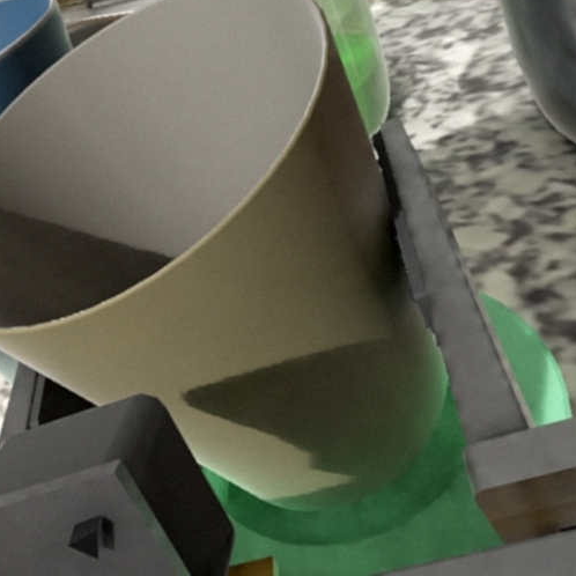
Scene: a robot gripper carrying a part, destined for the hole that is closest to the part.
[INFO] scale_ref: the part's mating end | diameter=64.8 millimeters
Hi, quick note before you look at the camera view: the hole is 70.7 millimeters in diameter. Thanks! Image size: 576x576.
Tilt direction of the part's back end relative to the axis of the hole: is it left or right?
left
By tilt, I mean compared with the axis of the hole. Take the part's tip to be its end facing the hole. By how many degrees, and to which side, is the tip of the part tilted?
11.2° to the right
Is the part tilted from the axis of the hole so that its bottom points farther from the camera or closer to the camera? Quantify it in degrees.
farther, 7.5°
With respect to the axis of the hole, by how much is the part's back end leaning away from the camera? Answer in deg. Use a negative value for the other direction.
-7.5
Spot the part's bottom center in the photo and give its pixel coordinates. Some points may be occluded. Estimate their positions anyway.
(328, 393)
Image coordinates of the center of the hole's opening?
(332, 415)
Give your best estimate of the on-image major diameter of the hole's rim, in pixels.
288 px
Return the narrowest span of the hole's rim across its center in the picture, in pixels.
220 px
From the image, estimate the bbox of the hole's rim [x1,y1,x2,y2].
[200, 315, 480, 545]
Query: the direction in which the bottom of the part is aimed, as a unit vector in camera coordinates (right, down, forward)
[0.50, 0.64, 0.59]
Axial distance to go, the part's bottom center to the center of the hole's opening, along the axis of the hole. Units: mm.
7.4 mm
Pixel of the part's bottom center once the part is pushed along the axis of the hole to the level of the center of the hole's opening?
(337, 413)
